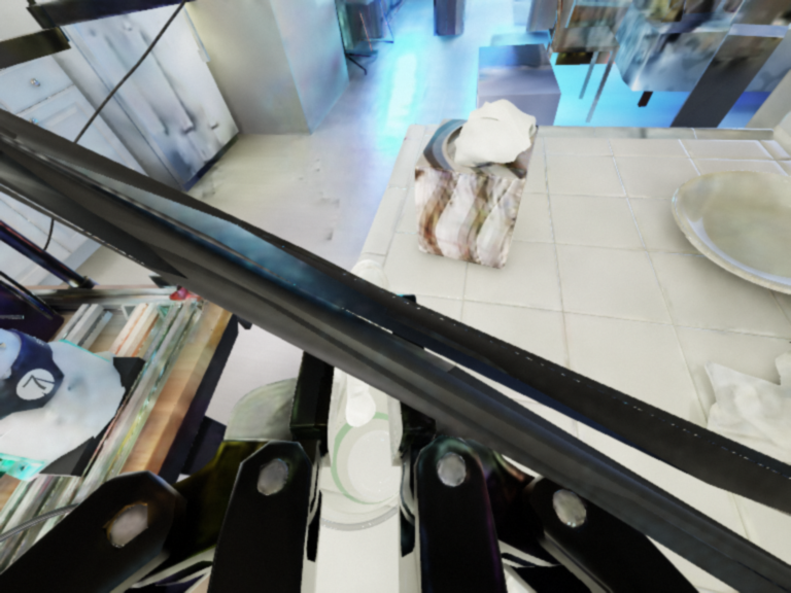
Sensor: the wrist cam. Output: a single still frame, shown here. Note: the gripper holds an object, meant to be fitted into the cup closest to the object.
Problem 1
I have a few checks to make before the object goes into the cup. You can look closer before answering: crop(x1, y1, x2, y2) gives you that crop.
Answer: crop(190, 233, 550, 593)
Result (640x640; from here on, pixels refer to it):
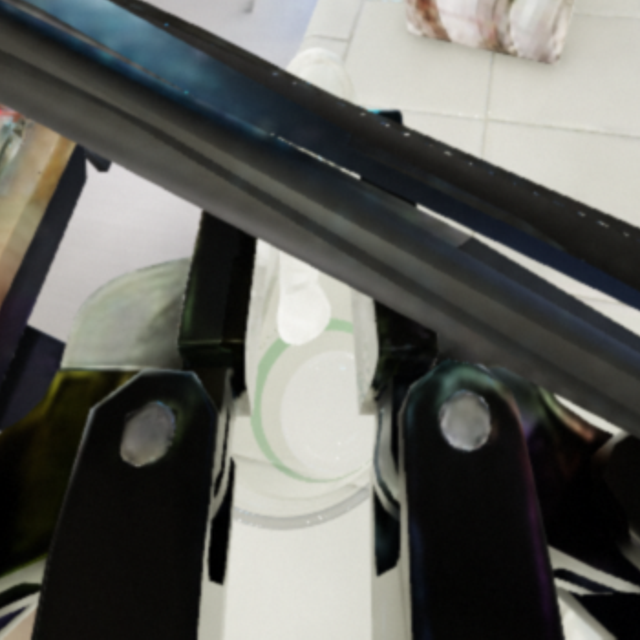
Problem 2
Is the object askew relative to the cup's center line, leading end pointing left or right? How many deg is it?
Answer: Left, 12°
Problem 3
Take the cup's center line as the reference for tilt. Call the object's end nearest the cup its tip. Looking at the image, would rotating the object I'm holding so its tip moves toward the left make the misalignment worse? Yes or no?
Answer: Yes
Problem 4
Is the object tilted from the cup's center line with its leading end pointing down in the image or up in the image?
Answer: Up
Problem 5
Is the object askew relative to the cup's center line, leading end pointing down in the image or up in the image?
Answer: Up
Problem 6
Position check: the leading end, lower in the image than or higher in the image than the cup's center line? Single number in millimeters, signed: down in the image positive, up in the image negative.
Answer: -5.4
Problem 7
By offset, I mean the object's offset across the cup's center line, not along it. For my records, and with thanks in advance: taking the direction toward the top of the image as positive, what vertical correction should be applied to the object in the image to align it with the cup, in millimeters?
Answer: -5.4 mm
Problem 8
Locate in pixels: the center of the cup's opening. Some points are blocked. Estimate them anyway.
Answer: (293, 359)
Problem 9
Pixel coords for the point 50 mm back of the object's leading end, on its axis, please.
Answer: (297, 303)
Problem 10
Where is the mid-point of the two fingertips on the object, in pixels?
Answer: (312, 148)
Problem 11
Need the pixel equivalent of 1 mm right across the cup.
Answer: 2.8
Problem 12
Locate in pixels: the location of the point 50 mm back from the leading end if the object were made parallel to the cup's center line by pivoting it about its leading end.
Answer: (259, 297)
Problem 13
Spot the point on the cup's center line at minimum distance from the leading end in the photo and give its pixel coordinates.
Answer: (293, 359)
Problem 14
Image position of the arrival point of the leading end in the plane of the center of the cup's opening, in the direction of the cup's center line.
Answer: (293, 343)
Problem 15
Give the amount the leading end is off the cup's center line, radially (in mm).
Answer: 5.4 mm
